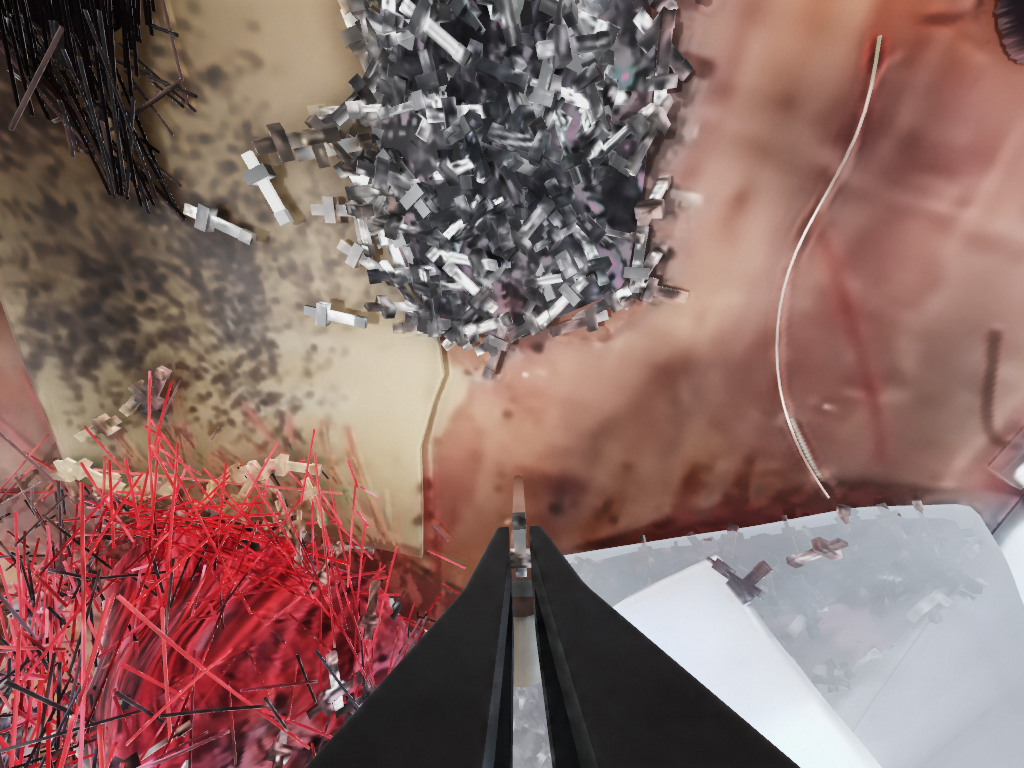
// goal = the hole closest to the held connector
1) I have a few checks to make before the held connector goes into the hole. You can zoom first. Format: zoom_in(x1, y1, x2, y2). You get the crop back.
zoom_in(470, 490, 610, 630)
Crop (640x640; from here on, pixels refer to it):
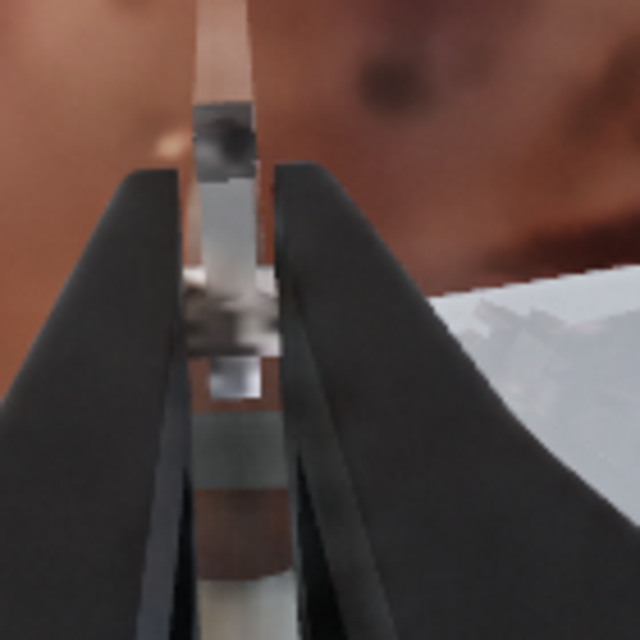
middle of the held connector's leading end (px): [234, 389]
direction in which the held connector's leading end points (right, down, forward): [0.04, 0.94, 0.34]
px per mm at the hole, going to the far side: 14.1
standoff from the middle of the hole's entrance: 2.2 mm
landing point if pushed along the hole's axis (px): [235, 417]
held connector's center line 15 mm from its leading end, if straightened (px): [228, 191]
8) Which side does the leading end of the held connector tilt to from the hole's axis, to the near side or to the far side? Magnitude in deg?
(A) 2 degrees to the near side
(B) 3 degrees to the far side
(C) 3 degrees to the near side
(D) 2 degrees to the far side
A
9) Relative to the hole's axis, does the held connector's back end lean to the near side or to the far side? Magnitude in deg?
far side, 2 degrees
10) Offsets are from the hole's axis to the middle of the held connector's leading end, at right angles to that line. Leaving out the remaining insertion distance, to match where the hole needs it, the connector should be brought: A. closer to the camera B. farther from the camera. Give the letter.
A
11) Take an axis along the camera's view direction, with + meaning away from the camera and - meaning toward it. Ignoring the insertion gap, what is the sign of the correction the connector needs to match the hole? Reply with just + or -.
-
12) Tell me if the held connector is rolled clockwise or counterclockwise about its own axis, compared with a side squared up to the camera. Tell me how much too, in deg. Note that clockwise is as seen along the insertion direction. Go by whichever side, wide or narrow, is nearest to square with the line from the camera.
0 degrees
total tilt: 2 degrees
